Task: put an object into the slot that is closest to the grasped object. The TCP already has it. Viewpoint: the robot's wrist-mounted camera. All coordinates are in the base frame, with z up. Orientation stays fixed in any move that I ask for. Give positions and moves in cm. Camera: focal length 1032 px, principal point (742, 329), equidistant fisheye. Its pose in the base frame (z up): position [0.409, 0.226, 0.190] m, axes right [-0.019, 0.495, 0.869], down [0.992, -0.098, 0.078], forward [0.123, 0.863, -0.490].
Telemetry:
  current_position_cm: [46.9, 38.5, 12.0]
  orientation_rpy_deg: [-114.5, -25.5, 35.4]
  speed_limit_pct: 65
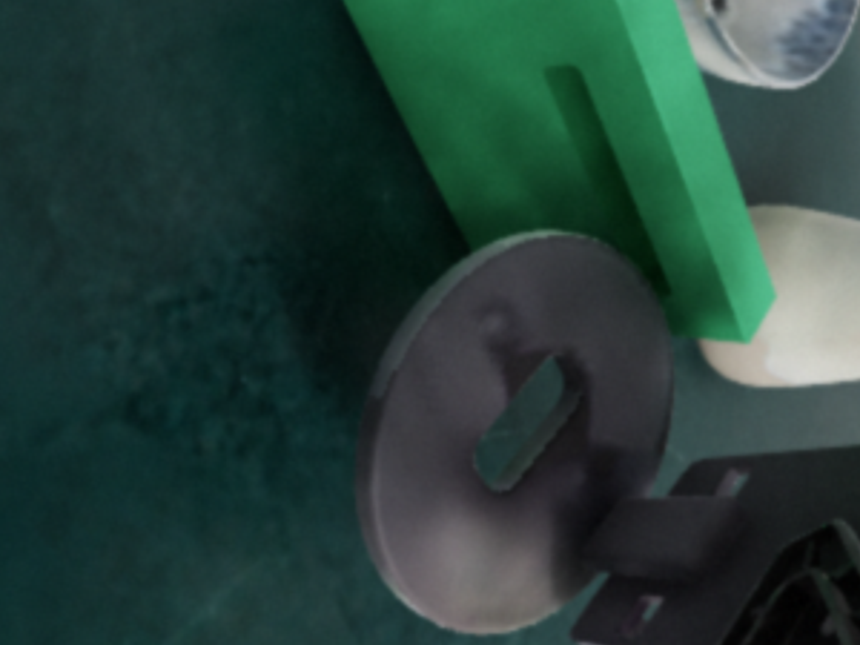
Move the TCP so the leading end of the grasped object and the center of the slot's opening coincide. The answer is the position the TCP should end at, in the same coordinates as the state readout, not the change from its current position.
[44.5, 37.1, 11.9]
